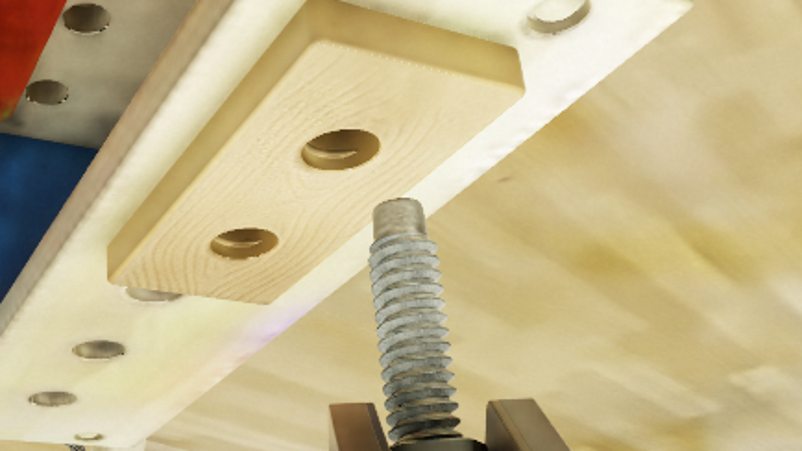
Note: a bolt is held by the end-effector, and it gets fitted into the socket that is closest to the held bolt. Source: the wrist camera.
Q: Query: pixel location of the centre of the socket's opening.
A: [340, 151]
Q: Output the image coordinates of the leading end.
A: [396, 206]
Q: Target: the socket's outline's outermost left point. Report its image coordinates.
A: [301, 158]
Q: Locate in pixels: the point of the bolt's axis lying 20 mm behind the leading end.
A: [410, 320]
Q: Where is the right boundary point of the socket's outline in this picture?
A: [380, 144]
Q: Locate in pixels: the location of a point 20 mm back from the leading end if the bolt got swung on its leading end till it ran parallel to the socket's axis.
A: [413, 317]
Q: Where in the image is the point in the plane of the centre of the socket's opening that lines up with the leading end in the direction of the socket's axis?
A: [387, 142]
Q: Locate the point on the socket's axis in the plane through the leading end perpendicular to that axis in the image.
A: [349, 215]
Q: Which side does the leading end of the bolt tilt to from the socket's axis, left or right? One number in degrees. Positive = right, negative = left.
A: 1
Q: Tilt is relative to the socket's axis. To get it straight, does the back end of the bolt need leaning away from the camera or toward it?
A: Toward the camera
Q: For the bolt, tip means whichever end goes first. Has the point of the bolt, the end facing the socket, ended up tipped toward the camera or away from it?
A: Toward the camera
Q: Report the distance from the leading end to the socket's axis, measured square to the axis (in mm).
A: 8
